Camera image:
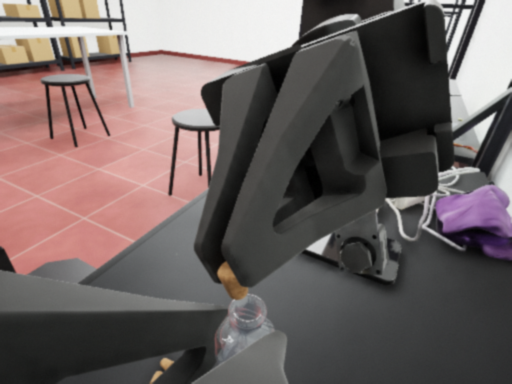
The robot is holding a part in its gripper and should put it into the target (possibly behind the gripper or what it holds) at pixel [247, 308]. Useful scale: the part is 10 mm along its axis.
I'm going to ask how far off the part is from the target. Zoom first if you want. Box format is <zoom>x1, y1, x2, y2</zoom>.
<zoom>180, 250, 280, 350</zoom>
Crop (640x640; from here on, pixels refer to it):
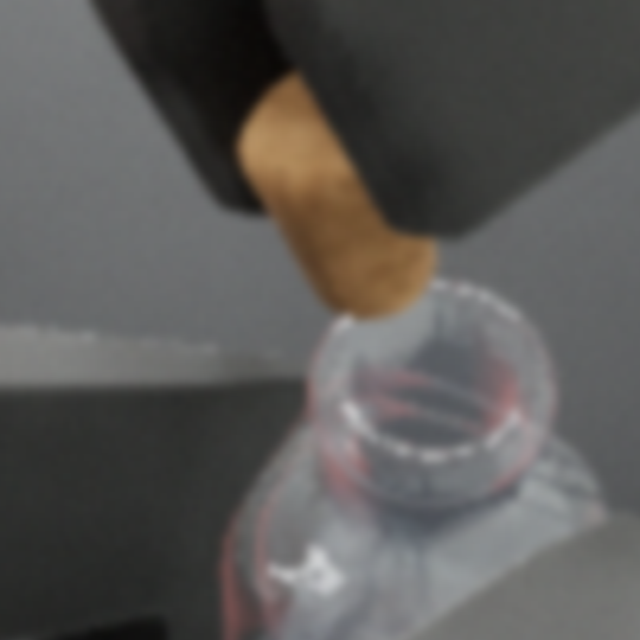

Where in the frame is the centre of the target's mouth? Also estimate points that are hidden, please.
[434, 371]

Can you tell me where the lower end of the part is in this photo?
[376, 281]

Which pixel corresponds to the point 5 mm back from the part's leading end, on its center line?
[354, 197]

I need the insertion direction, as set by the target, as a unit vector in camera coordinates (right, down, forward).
[-0.05, 0.85, 0.52]

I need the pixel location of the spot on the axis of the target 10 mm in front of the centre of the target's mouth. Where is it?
[444, 205]

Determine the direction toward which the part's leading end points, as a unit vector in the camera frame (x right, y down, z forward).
[0.16, 0.87, 0.46]

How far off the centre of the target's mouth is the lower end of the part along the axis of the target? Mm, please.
1.1 mm

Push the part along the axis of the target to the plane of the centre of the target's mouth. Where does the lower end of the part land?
[375, 299]

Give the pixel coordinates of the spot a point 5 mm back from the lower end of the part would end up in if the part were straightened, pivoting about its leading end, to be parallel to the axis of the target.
[379, 201]

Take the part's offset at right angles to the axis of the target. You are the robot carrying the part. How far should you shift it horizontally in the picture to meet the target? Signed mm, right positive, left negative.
+2.7 mm

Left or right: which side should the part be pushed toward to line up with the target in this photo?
right

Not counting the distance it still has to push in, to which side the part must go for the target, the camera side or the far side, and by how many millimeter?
To the camera side, 3.6 mm.

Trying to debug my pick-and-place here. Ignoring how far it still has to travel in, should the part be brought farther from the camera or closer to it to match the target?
Closer

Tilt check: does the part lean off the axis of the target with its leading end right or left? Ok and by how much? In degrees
Right, 12°

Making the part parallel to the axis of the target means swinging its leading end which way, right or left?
Left
